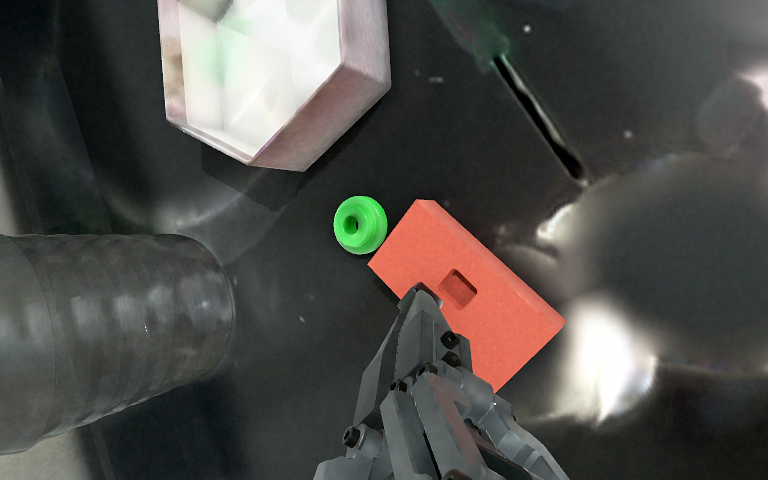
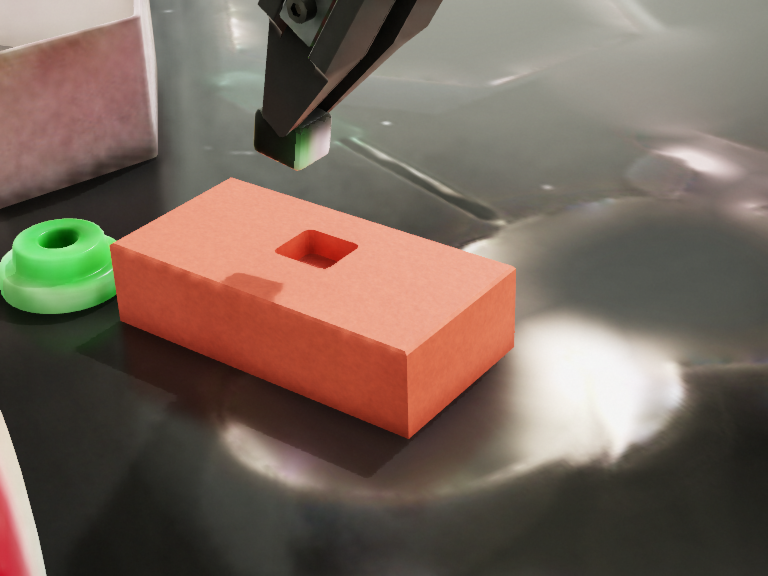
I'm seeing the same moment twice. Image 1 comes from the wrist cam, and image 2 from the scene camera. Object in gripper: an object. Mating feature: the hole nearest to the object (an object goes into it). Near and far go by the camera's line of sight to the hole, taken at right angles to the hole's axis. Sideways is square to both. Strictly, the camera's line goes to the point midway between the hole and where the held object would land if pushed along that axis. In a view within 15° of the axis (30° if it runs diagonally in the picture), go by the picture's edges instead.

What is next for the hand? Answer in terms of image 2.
Swing the object's rear end 6.2° left and 7.2° away from the camera, pivoting on its leading end. Shift the object 4.4 mm right and 1.2 mm away from the camera. Then slide it straight in.
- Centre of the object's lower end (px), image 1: x=424, y=300
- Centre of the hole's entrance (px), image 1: x=456, y=289
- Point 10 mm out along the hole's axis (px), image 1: x=448, y=292
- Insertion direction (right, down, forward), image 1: [0.50, -0.05, 0.86]
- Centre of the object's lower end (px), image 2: x=291, y=153
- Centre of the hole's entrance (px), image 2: x=316, y=248
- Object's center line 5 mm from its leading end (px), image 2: x=292, y=133
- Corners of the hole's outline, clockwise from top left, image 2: x=271, y=251, x=308, y=228, x=361, y=245, x=325, y=270
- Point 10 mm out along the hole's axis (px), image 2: x=314, y=210
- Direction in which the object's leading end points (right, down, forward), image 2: [-0.09, 0.79, 0.60]
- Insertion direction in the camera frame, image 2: [0.03, 0.86, 0.51]
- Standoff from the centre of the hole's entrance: 25.5 mm
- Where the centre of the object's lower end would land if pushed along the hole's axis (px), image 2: x=298, y=252
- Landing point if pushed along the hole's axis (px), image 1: x=448, y=291

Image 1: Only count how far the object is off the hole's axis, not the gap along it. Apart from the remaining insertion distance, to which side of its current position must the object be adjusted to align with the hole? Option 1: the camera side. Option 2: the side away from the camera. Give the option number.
1

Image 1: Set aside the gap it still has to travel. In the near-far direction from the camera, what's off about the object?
It's too far from the camera.

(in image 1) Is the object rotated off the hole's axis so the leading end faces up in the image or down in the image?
Up
